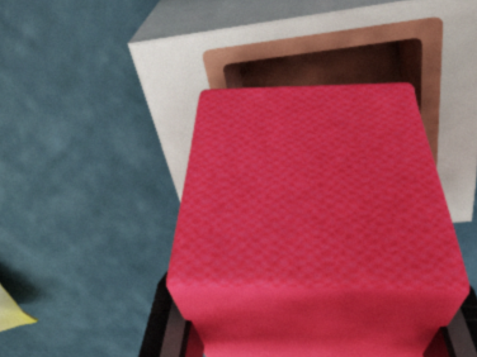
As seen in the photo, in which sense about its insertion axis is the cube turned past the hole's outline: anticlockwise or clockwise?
clockwise
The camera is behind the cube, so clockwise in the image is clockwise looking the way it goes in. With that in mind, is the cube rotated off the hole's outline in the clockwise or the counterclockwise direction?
It's rotated off in the clockwise direction.
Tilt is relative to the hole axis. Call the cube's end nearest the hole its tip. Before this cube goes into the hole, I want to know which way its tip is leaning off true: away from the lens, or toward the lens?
Toward the lens
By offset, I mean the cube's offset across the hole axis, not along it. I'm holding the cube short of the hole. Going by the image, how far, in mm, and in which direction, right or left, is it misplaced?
9.9 mm, left
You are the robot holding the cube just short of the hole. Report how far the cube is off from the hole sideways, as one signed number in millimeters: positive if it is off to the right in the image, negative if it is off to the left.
-9.9 mm
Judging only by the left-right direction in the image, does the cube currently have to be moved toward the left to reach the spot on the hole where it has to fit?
No
